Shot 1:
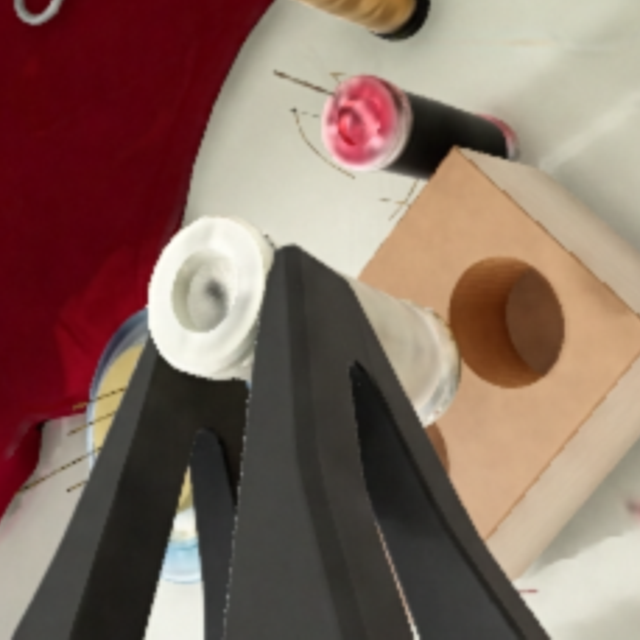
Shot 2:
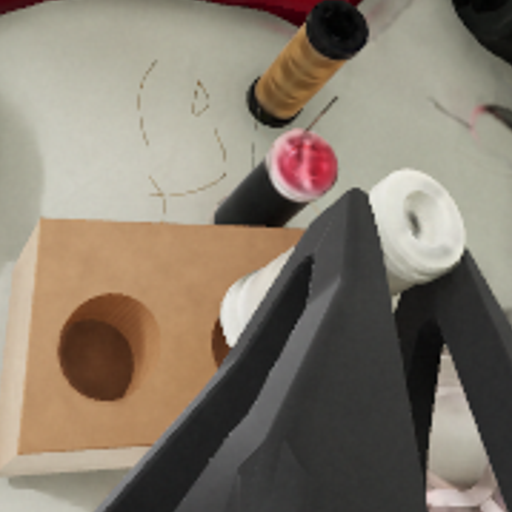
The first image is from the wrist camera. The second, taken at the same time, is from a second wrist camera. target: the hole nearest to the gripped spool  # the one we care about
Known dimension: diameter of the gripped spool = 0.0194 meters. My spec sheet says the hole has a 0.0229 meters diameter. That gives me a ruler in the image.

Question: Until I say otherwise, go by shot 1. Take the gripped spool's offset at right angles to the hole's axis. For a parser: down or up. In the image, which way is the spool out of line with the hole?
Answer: down
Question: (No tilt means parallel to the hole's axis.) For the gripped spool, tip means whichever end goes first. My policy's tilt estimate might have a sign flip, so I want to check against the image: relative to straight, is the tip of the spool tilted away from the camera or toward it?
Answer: The tip is tilted away from the camera.
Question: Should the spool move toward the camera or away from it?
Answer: toward
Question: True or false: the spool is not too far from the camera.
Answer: False
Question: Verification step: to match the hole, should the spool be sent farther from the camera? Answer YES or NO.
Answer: NO
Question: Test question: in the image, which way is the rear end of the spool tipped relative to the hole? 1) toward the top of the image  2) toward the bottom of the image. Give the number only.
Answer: 1
